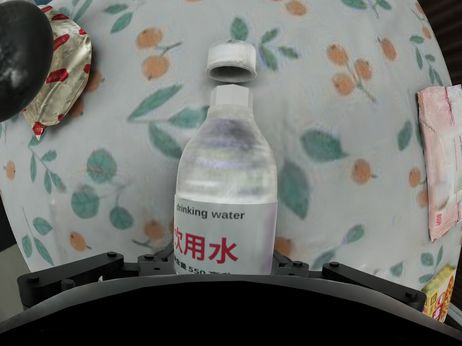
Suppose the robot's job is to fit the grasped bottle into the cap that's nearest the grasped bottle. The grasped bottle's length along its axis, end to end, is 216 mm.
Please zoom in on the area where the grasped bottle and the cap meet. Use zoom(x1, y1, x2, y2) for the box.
zoom(140, 0, 370, 230)
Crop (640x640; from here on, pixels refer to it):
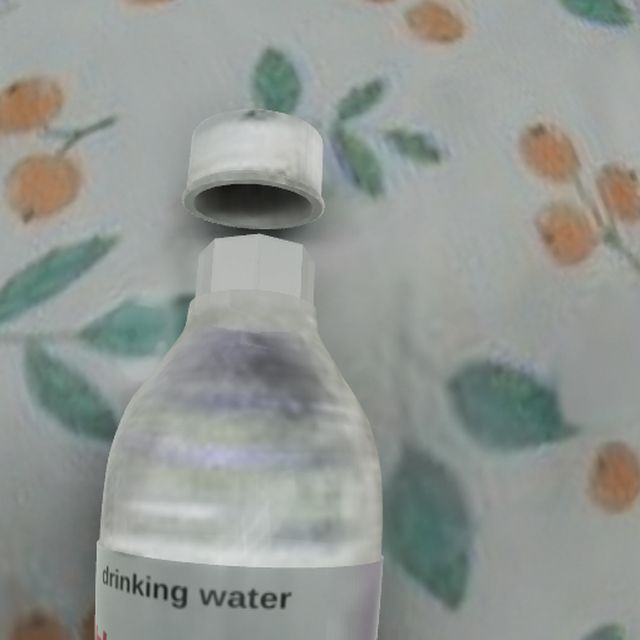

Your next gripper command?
Swing the grasped bottle's rear end 6° away from the camera, pivoting on its leading end. Shift the grasped bottle 1.6 mm left. Then slide it straight in.

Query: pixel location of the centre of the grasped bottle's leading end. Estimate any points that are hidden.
(257, 257)

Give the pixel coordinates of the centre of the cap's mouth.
(253, 206)

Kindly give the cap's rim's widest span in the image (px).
119 px

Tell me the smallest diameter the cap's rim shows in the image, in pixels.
42 px

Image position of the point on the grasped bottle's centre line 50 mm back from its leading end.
(244, 483)

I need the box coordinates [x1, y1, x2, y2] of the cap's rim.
[194, 183, 313, 226]

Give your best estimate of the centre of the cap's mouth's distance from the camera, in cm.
13.7 cm

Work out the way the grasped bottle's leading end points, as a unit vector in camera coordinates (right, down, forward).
[0.05, -1.00, 0.01]

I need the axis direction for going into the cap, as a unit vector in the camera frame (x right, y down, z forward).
[0.06, -0.99, -0.09]

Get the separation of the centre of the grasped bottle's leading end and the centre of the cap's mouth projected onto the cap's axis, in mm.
11.8 mm

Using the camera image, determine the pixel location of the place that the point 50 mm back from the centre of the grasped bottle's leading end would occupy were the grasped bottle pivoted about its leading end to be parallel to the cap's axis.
(242, 482)

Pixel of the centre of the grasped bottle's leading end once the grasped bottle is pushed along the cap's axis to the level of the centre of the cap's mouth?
(260, 208)
